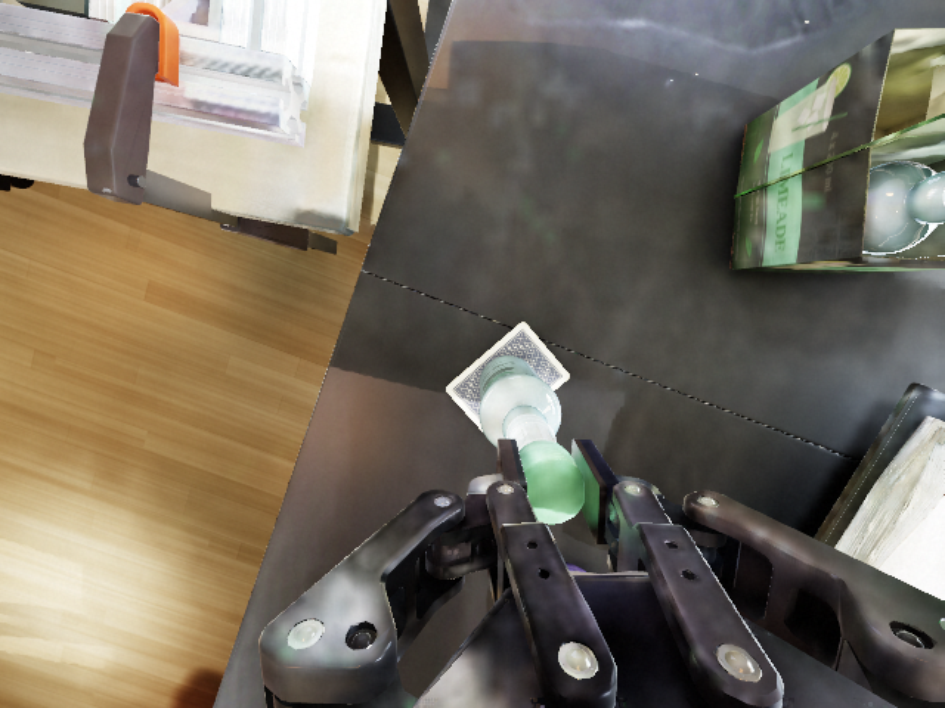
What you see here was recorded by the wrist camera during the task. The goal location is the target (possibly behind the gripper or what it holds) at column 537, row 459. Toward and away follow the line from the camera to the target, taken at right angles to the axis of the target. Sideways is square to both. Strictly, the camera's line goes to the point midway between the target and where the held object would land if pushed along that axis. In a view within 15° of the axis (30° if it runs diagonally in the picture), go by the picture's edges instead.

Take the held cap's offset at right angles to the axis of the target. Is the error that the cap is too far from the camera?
No
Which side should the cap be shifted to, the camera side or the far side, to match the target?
The far side, 2.0 mm.
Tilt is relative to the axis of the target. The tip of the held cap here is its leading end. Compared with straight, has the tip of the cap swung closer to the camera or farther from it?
farther
